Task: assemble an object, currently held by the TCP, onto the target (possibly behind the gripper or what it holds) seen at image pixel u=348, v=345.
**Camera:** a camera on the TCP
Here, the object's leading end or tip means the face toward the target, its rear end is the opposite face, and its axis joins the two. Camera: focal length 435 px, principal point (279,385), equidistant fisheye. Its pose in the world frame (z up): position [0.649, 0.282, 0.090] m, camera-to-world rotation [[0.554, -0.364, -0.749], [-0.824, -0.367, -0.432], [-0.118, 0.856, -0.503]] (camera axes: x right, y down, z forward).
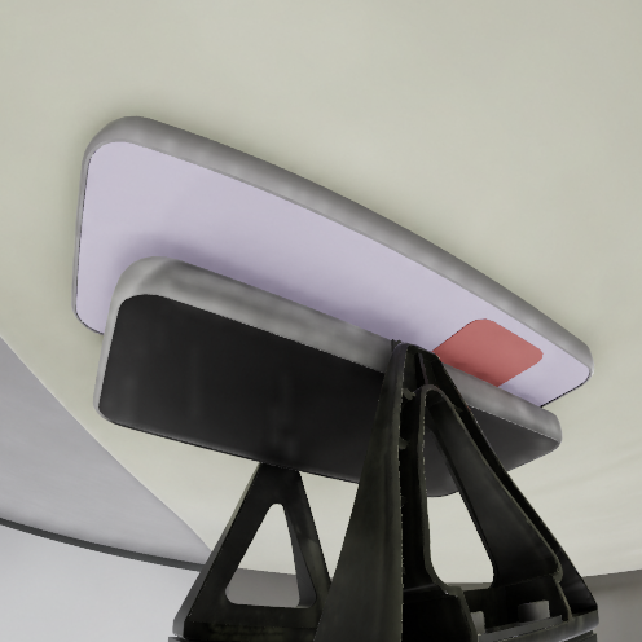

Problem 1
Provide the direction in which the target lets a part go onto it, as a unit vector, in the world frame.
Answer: [0.00, 0.00, -1.00]
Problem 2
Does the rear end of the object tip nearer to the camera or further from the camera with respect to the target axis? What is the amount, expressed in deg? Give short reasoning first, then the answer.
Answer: If it were straight, the object would be seen about 62° from end-on
It's seen about 61° from end-on
Its rear end leans 62 - 61 = 1° nearer to the camera, so its leading end points further from the camera
=> 1° nearer
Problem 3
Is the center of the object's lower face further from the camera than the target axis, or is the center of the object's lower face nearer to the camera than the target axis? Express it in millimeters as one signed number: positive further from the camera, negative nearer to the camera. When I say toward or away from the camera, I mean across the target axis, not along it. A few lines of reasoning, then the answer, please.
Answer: Leading end at (346,407), target at (348,345)
Gap along the axis ≈ 7.0 mm
Pushed straight on, it lands at (347,389)
Its miss has a component of 43.5 px further from the camera
Scale that way ≈ 1.75 px/mm
Offset = 43.5 / 1.75 = 24.9 mm
=> +24.9
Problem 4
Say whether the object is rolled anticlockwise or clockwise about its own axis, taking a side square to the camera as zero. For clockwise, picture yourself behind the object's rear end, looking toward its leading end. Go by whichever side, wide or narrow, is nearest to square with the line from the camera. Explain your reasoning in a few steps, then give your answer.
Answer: Across its leading end, its midline runs from (109,334) to (495,452)
Square to the camera, that would run from (130,408) to (562,402)
So it's rolled about 34° clockwise
=> clockwise
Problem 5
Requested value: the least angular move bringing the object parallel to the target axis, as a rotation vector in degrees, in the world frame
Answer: [-2, -2, 0]
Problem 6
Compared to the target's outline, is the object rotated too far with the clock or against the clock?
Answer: with
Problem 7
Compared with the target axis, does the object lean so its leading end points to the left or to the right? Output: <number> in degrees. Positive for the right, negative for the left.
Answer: -3
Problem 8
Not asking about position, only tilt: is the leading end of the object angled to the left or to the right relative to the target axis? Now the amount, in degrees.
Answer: 3° left
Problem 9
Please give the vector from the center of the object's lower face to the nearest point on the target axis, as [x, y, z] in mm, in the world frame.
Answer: [18.7, 16.3, 0.0]
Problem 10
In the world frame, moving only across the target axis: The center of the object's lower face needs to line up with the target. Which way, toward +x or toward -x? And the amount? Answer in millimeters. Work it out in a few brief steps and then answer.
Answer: Move to the right ≈ -0.3 mm, along [0.65, -0.76, 0.00]
Move further from the camera ≈ -24.8 mm, along [-0.76, -0.65, 0.00]
x: -0.3 × 0.65 + -24.8 × -0.76 = 18.7 mm
=> 18.7 mm +x
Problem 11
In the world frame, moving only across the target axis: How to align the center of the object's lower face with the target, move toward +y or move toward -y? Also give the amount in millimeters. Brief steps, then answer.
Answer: Move to the right ≈ -0.3 mm, along [0.65, -0.76, 0.00]
Move further from the camera ≈ -24.8 mm, along [-0.76, -0.65, 0.00]
y: -0.3 × -0.76 + -24.8 × -0.65 = 16.3 mm
=> 16.3 mm +y
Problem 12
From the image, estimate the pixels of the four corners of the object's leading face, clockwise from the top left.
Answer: (132,240), (566,417), (436,479), (98,391)
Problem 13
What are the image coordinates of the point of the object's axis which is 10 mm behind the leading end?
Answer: (346,434)
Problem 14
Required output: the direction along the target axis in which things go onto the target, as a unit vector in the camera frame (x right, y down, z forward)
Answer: [0.12, -0.86, 0.50]
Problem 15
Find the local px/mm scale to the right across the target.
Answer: 3.5
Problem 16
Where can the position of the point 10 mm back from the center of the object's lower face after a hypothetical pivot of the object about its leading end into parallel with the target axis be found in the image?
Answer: (345,434)
